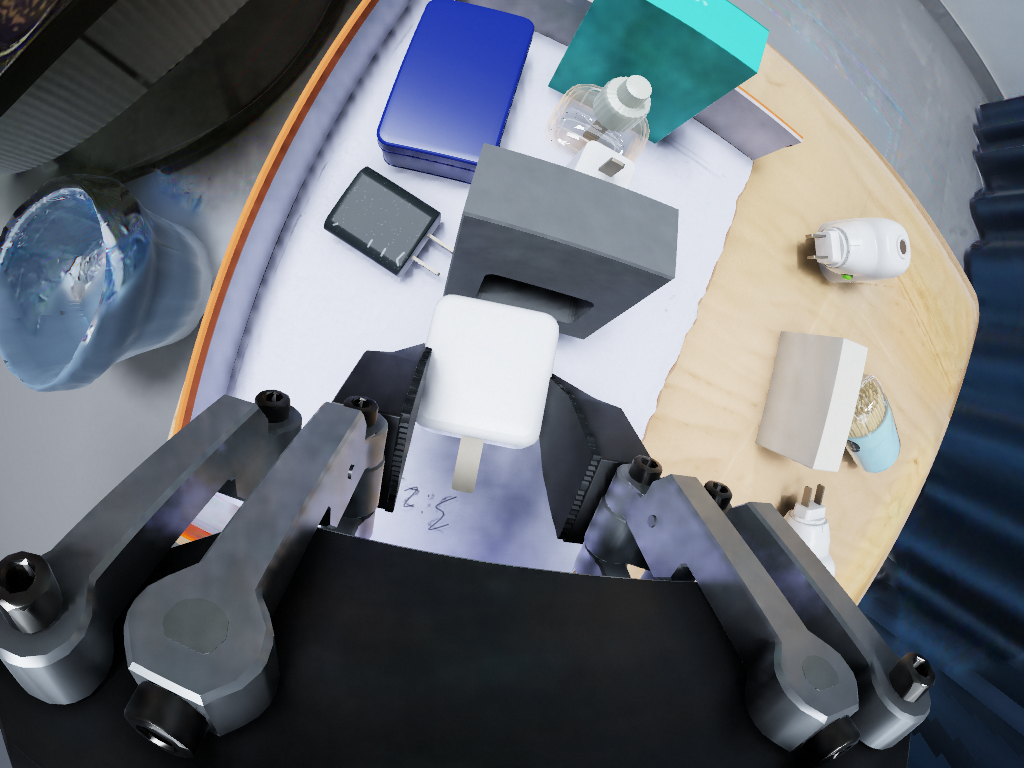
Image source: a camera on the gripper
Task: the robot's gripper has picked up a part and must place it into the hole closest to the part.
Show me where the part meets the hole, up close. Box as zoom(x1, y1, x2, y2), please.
zoom(250, 150, 680, 580)
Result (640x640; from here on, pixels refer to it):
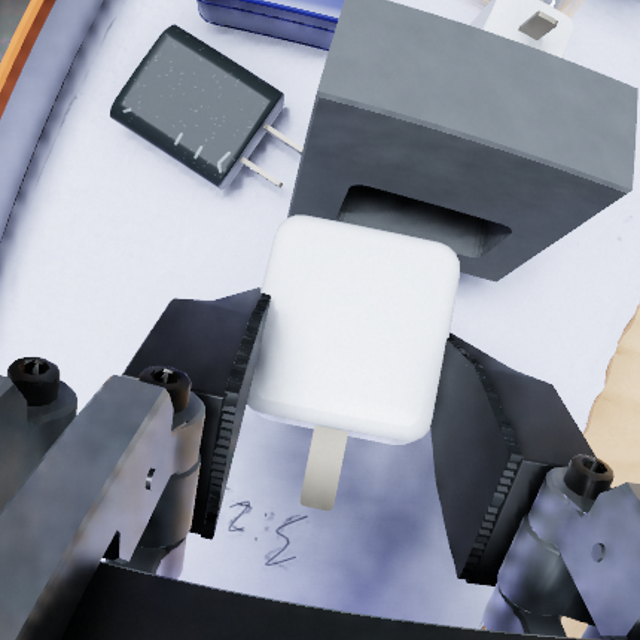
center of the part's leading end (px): (370,242)
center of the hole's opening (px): (421,223)
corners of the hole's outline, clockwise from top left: (351,181), (516,228), (478,259), (334,220)
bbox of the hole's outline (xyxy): [334, 181, 516, 259]
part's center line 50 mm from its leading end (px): (319,493)
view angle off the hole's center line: 68°
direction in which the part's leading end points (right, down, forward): [0.19, -0.97, 0.18]
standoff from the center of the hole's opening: 13 mm
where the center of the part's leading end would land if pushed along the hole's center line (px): (382,186)
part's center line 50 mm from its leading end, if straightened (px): (316,493)
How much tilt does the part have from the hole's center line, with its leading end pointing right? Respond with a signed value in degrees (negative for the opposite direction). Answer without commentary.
-1
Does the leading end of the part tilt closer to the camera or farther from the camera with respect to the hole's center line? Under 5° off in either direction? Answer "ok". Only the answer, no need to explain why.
ok
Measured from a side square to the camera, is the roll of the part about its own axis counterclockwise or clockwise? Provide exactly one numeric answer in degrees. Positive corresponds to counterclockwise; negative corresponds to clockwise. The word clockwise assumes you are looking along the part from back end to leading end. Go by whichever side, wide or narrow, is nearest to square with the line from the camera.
1
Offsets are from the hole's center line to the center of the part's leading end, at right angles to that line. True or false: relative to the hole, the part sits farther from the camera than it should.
False
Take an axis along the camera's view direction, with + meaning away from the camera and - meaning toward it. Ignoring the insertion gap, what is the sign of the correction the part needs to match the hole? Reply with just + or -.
+
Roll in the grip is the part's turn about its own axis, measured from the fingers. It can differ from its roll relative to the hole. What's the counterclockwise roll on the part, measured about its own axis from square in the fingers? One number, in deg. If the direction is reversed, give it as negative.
6
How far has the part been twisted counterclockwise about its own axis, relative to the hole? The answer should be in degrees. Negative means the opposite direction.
8
